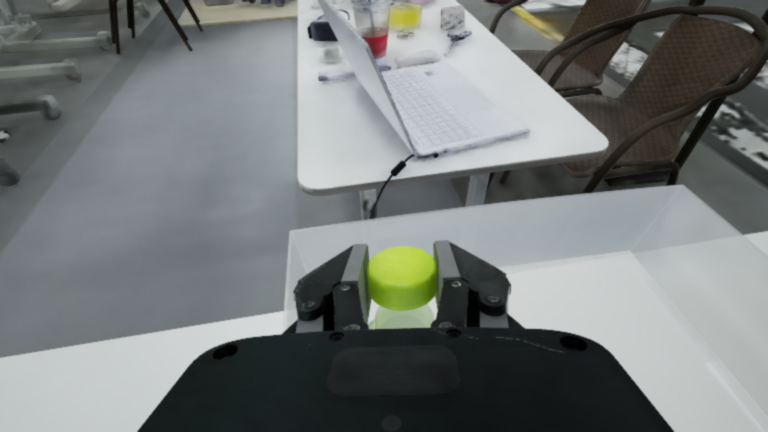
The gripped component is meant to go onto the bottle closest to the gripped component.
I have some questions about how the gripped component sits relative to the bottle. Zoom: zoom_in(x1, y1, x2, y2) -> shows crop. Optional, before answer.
zoom_in(320, 210, 470, 360)
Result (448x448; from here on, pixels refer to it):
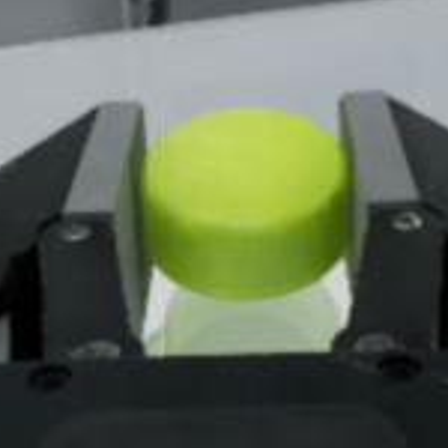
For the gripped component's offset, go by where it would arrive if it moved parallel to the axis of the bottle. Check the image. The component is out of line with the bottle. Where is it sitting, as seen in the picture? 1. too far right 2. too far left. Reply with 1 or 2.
2
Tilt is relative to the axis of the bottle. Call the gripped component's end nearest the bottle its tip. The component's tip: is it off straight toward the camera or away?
Toward, by 15°.
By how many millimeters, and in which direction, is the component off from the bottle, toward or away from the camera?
11.2 mm away from the camera
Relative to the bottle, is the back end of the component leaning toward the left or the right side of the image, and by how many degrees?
Toward the left side, 4 degrees
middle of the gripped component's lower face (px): [246, 229]
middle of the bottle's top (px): [253, 325]
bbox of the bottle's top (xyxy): [165, 250, 342, 410]
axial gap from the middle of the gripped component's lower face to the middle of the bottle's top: 7.6 mm
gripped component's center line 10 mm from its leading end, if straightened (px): [247, 186]
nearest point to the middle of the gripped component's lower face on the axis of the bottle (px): [254, 296]
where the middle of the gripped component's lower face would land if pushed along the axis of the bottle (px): [246, 259]
